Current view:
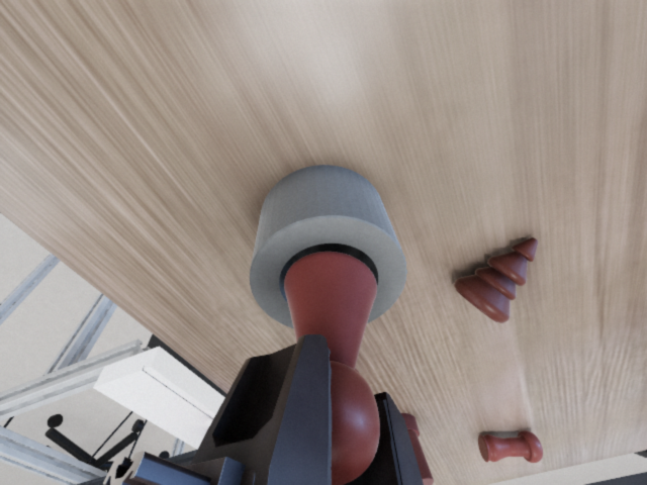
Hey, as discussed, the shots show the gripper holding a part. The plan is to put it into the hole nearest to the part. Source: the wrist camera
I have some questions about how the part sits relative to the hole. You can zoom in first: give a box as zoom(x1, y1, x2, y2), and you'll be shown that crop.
zoom(250, 210, 430, 390)
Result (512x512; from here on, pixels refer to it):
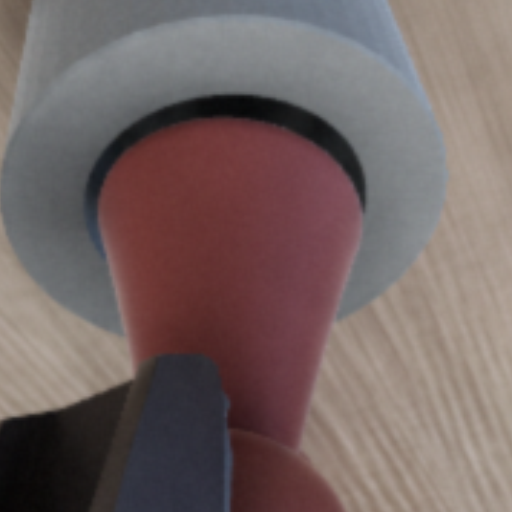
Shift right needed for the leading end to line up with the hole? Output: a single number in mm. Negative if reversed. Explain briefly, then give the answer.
Leading end at (229, 211), hole at (225, 208)
Gap along the axis ≈ 3.2 mm
Pushed straight in, it lands at (228, 196)
Its miss has a component of 3.7 px right
Scale that way ≈ 6.56 px/mm
Offset = 3.7 / 6.56 = 0.6 mm
=> -0.6
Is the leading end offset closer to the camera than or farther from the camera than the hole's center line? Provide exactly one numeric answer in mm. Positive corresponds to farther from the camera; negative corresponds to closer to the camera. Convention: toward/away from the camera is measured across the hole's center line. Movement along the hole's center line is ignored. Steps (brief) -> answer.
Leading end at (229, 211), hole at (225, 208)
Gap along the axis ≈ 3.2 mm
Pushed straight in, it lands at (228, 196)
Its miss has a component of 11.2 px closer to the camera
Scale that way ≈ 4.85 px/mm
Offset = 11.2 / 4.85 = 2.3 mm
=> -2.3
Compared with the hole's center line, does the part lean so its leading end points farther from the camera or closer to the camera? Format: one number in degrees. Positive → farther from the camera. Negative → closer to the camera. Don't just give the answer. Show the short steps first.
Leading end at (229, 211)
20 mm back along its center line: (221, 318)
If it were straight, that would be at (240, 315)
The difference has a component of 2.2 px farther from the camera
At about 5.06 px/mm, that's 2.2 / 5.06 = 0.4 mm
Its tail end leans asin(0.4 / 20) = 1° that way, so its leading end points closer to the camera
=> -1
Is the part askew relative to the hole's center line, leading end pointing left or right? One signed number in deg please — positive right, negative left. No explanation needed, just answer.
8
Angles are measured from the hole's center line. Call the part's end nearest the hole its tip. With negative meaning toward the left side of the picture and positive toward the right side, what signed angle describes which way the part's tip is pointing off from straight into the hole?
+8°
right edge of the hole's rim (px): (366, 193)
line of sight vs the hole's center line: 43°
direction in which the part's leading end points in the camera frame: [0.07, -0.61, 0.79]
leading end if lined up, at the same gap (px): (227, 222)
